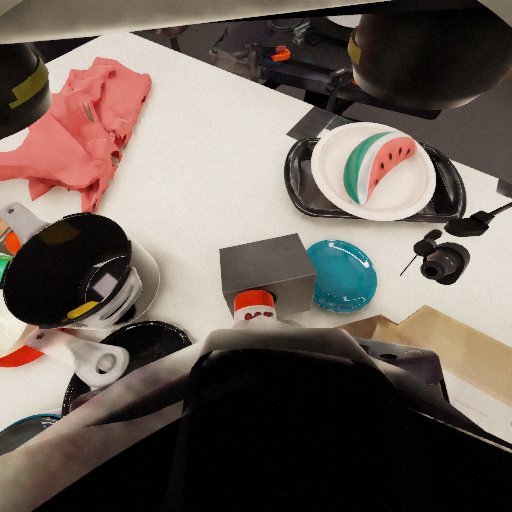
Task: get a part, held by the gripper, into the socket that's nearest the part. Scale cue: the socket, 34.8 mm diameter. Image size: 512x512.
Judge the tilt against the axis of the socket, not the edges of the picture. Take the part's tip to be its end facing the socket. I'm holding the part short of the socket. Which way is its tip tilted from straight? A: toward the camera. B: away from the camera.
A

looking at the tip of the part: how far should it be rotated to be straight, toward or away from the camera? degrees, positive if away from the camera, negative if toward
+9°

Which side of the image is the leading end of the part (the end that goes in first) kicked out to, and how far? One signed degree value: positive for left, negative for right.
-5°

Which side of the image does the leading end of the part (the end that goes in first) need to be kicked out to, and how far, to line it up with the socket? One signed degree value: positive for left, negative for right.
5°

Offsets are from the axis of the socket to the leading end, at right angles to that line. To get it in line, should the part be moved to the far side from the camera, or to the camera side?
To the far side from the camera, 19.2 mm.

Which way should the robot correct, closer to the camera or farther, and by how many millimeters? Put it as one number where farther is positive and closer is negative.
+19.2 mm

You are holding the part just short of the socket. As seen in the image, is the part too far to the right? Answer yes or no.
No
